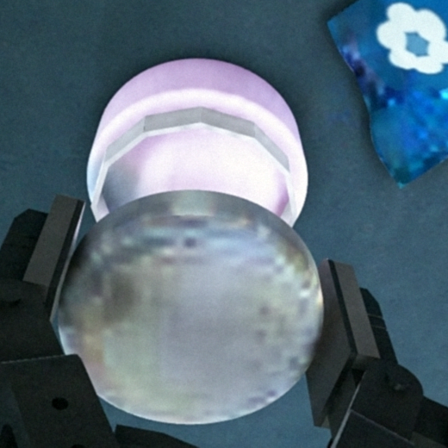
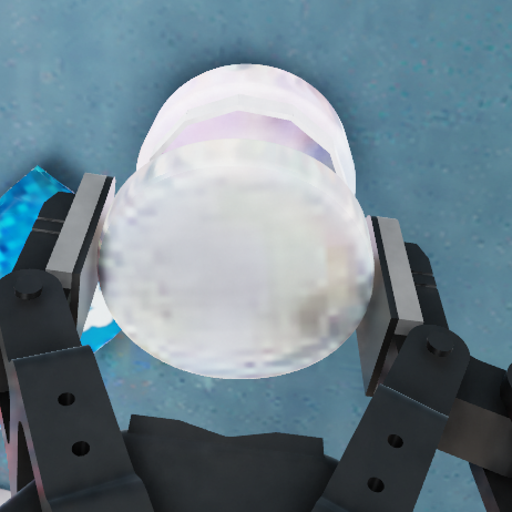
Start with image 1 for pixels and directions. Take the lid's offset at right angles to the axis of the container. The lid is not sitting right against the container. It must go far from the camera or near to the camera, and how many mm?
Near to the camera, by 3.0 mm.

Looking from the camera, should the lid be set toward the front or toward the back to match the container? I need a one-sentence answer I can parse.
It should be set toward the front.

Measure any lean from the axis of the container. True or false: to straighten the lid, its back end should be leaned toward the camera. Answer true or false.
false

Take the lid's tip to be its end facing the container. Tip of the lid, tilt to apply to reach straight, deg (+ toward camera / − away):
7°

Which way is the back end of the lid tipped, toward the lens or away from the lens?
Toward the lens
